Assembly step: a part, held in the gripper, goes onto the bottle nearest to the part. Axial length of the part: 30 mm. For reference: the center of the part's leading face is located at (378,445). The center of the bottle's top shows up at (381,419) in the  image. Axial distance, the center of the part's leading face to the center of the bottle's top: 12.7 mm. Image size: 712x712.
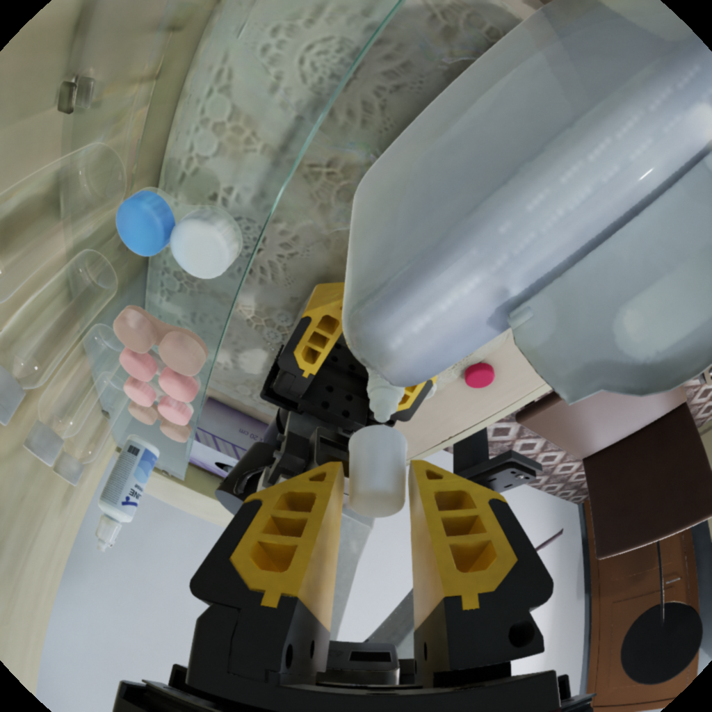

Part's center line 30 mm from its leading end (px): (376,505)
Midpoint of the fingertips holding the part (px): (377,472)
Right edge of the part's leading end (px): (407,446)
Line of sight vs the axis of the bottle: 58.2 degrees
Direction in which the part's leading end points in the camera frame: [0.06, -0.52, 0.85]
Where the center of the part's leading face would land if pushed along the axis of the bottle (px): (381,420)
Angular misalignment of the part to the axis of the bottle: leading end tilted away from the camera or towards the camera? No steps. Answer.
Away
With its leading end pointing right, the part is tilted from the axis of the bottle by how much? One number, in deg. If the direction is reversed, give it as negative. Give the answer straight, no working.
-4.9
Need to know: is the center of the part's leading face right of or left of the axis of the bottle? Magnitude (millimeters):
Left, 0.1 mm
